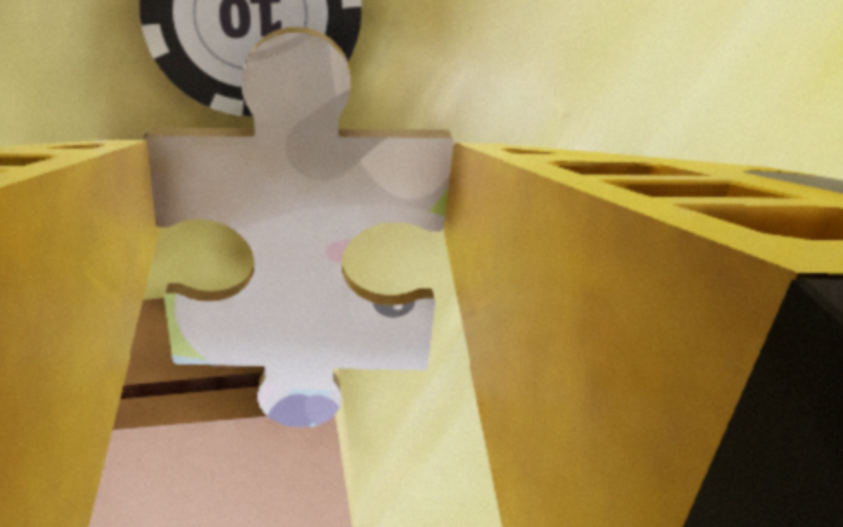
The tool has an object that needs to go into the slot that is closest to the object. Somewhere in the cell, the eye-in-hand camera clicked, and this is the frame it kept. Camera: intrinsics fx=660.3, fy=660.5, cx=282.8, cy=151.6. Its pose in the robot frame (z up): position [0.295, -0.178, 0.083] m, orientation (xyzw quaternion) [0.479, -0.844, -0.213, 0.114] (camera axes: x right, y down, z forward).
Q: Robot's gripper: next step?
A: Swing the object's back end 6.8° left, pivoting on its leading end. Roll it 2.3° counterclockwise, as seen from its back end. Move the object 19.8 mm left and 18.1 mm to the far side. Then guide it straight in.
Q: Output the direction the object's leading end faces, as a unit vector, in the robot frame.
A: [-0.87, 0.50, 0.00]
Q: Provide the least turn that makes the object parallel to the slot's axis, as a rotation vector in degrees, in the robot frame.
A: [0, 0, 7]
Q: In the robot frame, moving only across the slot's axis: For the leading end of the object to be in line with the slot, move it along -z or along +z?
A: -z
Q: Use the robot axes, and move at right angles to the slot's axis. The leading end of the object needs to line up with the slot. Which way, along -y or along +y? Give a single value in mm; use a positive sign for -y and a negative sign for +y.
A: -22.0
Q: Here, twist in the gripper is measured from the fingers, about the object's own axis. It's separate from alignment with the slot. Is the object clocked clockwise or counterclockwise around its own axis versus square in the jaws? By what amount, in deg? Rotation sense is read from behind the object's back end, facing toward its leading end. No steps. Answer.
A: Clockwise, 0.8°
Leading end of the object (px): [299, 421]
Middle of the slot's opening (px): [178, 386]
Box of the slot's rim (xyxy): [70, 370, 286, 403]
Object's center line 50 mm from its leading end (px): [297, 172]
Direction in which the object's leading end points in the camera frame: [0.02, 0.88, 0.47]
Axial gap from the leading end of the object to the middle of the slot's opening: 1.8 mm
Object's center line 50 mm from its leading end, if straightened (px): [253, 175]
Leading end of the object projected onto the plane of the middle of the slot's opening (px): [301, 428]
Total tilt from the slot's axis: 7.0°
